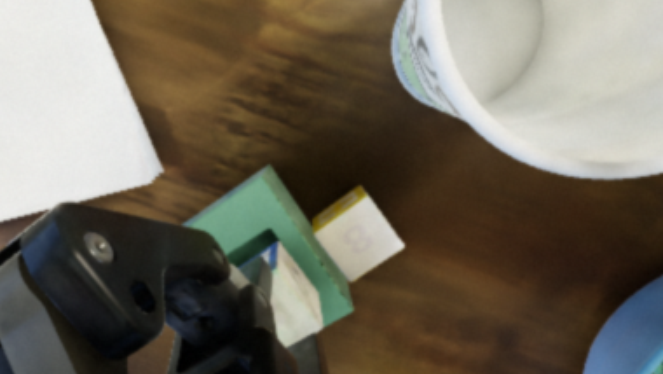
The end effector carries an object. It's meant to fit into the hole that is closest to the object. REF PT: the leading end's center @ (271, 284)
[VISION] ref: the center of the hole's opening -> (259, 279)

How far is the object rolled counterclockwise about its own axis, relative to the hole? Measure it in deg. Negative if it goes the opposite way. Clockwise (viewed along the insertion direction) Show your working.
Across its leading end, its midline runs from (244, 302) to (299, 266)
Matched to the hole, that would run from (243, 301) to (299, 267)
So it's rolled about 2° counterclockwise
Final answer: +2
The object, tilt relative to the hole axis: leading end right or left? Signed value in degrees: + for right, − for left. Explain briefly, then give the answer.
Leading end at (271, 284)
10 mm back along its center line: (270, 294)
If it were straight, that would be at (269, 293)
The difference has a component of 1.0 px right
At about 2.42 px/mm, that's 1.0 / 2.42 = 0.4 mm
Its back end leans asin(0.4 / 10) = 2° that way, so its leading end points left
Final answer: -2
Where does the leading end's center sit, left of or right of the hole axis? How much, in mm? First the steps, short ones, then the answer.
Leading end at (271, 284), hole at (259, 279)
Gap along the axis ≈ 3.2 mm
Pushed straight in, it lands at (271, 282)
Its miss has a component of 12.1 px right
Scale that way ≈ 2.26 px/mm
Offset = 12.1 / 2.26 = 5.4 mm
Final answer: right, 5.4 mm
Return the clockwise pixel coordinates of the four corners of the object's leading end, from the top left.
(223, 276), (278, 239), (319, 292), (264, 327)
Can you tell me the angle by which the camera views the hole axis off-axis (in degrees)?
22°
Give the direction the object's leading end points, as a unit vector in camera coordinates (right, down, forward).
[0.09, -0.34, 0.94]
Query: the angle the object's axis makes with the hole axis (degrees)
3°
